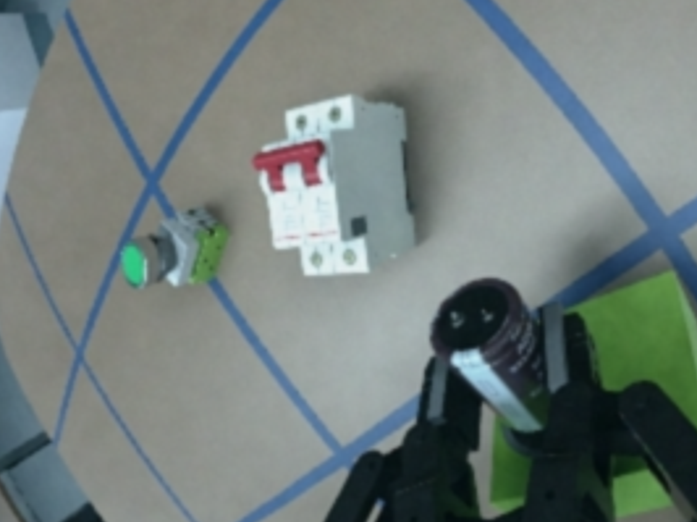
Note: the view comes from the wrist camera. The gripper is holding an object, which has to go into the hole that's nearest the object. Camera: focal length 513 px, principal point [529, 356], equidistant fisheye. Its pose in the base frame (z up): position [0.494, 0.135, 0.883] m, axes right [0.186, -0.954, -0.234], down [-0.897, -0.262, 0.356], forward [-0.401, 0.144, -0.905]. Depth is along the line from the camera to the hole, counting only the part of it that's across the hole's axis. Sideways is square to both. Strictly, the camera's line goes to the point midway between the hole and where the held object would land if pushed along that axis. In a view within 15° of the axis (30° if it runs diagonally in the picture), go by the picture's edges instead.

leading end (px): [534, 394]
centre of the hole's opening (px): [548, 406]
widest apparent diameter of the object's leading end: 83 px
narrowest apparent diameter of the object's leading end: 67 px
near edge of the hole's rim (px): [574, 432]
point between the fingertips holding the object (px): [509, 349]
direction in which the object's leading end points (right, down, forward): [0.37, 0.51, 0.78]
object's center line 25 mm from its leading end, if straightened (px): [497, 358]
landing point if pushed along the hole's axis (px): [547, 406]
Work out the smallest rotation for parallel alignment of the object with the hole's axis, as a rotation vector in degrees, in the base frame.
[-6, 1, 7]
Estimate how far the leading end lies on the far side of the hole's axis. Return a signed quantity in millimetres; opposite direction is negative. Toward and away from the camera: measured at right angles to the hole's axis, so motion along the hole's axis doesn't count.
0
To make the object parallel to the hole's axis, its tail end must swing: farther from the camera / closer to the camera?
farther
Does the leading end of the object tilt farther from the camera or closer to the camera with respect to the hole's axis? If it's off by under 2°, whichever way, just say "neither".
farther
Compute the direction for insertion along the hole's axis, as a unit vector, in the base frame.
[-0.65, -0.52, -0.55]
